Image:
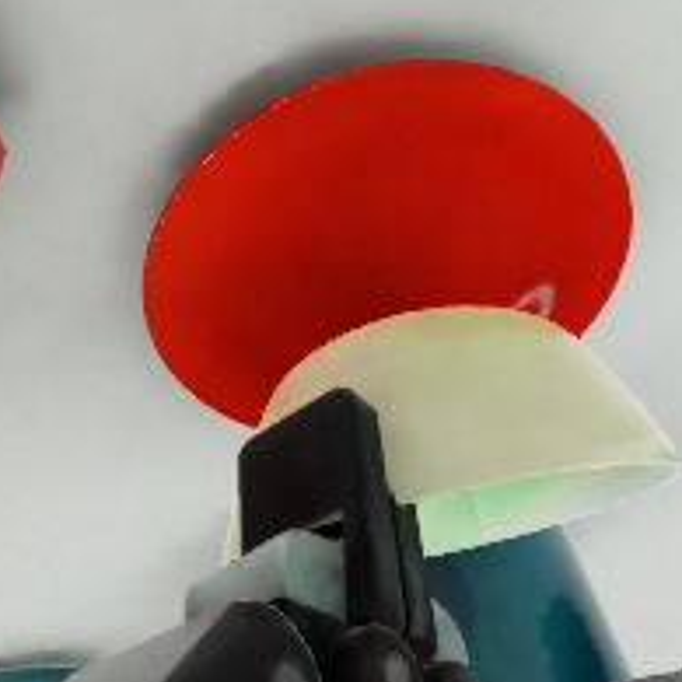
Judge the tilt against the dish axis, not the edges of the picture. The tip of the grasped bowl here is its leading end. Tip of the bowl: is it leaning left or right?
Right.

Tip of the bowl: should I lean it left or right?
Left.

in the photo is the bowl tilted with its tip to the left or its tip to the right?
right

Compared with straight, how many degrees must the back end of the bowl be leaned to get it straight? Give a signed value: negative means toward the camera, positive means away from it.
-22°
